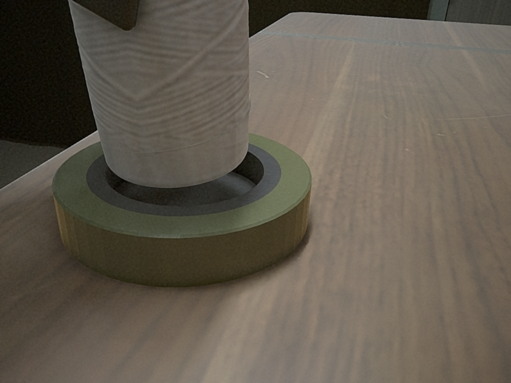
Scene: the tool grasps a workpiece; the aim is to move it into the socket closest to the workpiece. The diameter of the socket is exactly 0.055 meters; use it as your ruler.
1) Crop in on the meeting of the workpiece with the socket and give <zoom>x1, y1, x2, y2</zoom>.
<zoom>30, 0, 340, 310</zoom>
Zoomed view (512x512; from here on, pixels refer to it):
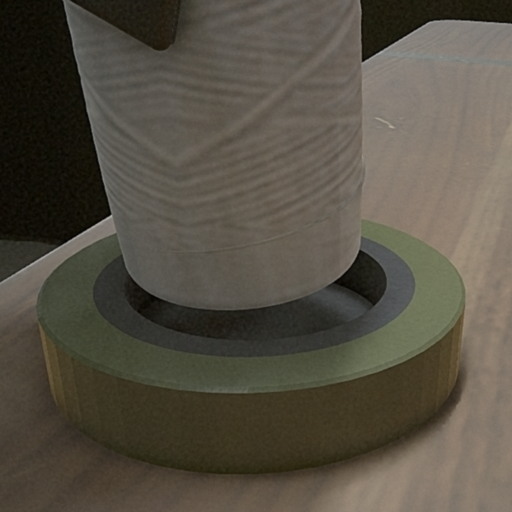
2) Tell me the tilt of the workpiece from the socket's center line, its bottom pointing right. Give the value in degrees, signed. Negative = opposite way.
3.5
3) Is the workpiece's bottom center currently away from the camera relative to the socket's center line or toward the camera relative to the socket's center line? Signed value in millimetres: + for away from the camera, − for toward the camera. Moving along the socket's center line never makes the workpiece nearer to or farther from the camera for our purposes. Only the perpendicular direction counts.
1
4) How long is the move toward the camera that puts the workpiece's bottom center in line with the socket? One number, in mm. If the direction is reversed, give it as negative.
1
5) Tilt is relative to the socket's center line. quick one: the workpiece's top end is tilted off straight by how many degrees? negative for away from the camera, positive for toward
+3.5°
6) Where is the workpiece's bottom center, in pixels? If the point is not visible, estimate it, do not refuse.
[246, 258]
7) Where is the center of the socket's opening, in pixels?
[258, 277]
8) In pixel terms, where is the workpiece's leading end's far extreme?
[244, 213]
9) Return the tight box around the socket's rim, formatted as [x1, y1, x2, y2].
[124, 230, 386, 340]
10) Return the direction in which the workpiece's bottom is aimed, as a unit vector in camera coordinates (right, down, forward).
[0.02, 0.85, 0.52]
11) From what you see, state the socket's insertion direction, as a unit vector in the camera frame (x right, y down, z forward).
[-0.03, 0.89, 0.46]
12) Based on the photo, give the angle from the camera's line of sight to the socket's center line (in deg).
65.3
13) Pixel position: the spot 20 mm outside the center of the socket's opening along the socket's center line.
[254, 187]
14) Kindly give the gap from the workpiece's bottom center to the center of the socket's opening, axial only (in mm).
4
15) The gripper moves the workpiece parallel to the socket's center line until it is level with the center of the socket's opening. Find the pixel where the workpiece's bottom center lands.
[247, 275]
